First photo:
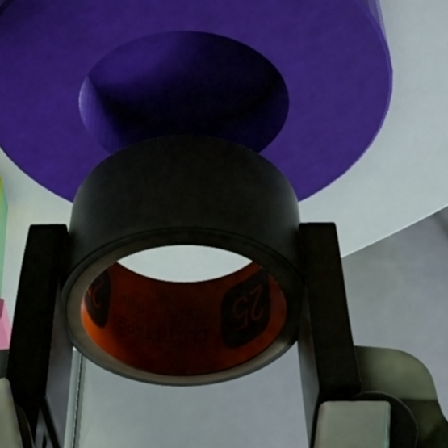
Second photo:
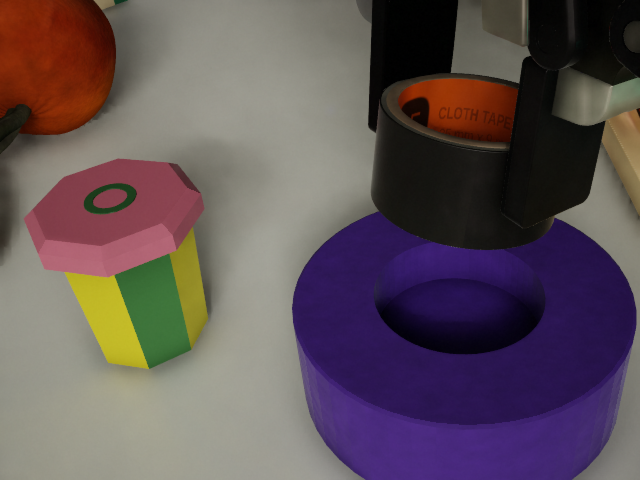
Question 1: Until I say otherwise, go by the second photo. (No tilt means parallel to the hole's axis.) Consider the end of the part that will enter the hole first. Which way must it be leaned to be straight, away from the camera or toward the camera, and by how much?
Away from the camera, 6.3°

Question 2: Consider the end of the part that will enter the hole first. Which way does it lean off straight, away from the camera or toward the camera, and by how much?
Toward the camera, 6.3°

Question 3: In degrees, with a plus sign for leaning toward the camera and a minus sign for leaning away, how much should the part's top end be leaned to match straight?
+6.3°

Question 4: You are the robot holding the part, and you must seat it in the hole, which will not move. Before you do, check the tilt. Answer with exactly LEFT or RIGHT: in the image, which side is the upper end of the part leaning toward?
RIGHT

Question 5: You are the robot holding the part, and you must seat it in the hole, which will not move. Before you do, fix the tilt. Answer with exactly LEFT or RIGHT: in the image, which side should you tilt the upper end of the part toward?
LEFT
